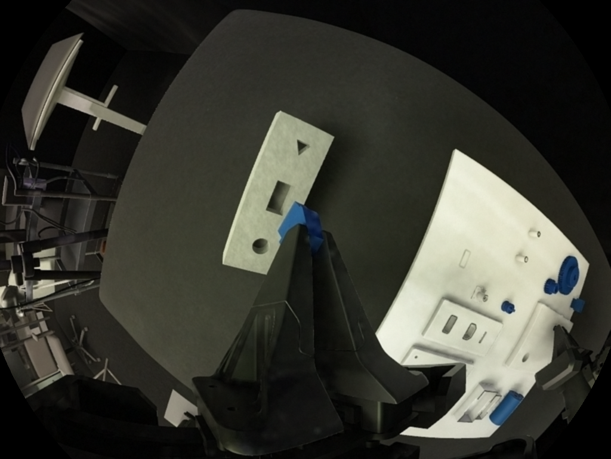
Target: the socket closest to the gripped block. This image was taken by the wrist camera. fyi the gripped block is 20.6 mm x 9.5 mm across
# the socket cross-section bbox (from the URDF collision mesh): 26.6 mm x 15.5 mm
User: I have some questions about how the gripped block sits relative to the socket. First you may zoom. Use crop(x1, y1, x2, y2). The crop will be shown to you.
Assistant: crop(220, 130, 360, 270)
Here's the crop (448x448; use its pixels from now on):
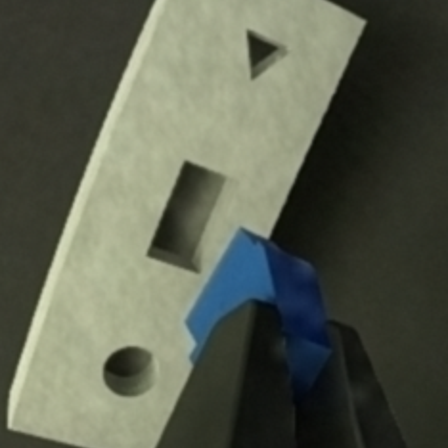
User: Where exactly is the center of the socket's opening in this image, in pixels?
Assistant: [192, 218]
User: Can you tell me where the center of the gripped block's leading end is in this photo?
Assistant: [228, 282]
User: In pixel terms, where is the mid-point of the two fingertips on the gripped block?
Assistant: [273, 322]
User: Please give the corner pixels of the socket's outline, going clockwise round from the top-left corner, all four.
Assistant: [184, 160], [240, 181], [200, 274], [145, 256]
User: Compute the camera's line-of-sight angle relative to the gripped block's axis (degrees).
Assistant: 33°
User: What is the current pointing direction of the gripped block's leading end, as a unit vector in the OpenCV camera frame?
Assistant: [-0.37, -0.49, 0.79]
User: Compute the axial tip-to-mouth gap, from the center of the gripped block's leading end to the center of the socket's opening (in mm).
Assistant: 71 mm
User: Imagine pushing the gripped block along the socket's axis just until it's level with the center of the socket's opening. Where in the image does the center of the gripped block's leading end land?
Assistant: [162, 184]
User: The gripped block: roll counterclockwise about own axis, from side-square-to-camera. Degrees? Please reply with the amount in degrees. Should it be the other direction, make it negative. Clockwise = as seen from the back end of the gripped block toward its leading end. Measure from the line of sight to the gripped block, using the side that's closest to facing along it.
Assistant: +28
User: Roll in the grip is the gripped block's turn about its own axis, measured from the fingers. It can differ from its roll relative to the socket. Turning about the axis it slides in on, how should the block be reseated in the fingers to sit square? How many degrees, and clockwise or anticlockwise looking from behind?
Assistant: 5 degrees anticlockwise
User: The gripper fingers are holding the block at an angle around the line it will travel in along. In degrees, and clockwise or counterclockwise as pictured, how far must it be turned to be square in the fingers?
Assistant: 5 degrees, counterclockwise
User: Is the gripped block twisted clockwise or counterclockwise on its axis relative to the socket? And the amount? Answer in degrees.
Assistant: Clockwise, 6°
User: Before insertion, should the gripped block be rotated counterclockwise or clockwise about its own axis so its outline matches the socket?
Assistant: Counterclockwise
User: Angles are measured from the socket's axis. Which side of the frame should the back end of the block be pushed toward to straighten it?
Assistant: Left
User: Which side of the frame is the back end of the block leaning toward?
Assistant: Right
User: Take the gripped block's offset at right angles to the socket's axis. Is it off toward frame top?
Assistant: Yes
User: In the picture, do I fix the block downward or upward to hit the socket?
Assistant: Fix it downward in the picture.
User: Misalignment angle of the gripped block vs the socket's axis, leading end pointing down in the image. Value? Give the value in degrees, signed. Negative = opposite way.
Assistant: -7
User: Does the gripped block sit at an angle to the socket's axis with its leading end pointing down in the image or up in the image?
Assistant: Up
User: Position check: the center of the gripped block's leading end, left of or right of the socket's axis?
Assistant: Left
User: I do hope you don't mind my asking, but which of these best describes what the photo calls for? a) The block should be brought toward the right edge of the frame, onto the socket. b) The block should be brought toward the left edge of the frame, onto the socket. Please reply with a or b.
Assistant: a
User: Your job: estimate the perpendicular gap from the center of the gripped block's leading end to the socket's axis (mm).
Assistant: 12 mm
